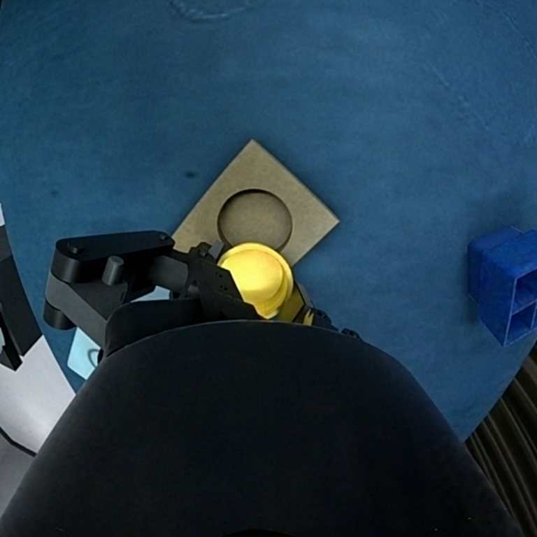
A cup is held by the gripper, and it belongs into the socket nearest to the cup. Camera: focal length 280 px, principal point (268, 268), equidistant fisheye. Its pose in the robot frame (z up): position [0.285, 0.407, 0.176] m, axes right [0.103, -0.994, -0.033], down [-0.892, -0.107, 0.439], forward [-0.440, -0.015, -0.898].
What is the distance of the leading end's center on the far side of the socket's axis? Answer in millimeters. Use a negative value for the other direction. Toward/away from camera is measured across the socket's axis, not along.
29

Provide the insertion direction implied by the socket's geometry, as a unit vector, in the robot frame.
[0.00, 0.00, -1.00]

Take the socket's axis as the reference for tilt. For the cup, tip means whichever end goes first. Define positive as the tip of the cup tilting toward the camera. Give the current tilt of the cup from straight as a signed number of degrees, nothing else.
-9

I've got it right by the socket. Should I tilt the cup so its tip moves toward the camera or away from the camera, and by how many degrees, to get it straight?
Tip toward the camera, 9°

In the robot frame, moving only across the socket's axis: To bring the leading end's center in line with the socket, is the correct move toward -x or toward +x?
+x

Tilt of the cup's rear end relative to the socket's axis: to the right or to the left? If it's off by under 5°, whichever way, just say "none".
none

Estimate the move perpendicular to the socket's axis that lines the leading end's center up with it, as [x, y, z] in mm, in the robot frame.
[29.2, 1.5, 0.0]

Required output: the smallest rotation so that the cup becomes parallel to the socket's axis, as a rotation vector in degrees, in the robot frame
[-3, -9, 0]

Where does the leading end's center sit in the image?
(251, 274)

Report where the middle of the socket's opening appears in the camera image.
(254, 226)

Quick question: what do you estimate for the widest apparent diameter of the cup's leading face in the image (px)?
66 px

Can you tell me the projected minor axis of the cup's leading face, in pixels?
62 px

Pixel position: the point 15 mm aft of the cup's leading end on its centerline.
(251, 283)

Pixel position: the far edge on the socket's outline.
(247, 260)

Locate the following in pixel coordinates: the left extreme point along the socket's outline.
(217, 218)

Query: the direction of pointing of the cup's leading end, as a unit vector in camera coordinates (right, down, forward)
[-0.04, -0.30, 0.95]

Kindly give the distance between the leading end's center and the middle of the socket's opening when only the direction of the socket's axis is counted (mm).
8 mm

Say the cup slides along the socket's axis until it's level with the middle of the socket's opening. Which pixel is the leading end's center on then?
(252, 269)

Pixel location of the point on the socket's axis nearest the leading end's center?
(253, 230)

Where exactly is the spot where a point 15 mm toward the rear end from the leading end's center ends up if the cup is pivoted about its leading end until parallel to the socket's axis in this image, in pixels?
(249, 286)
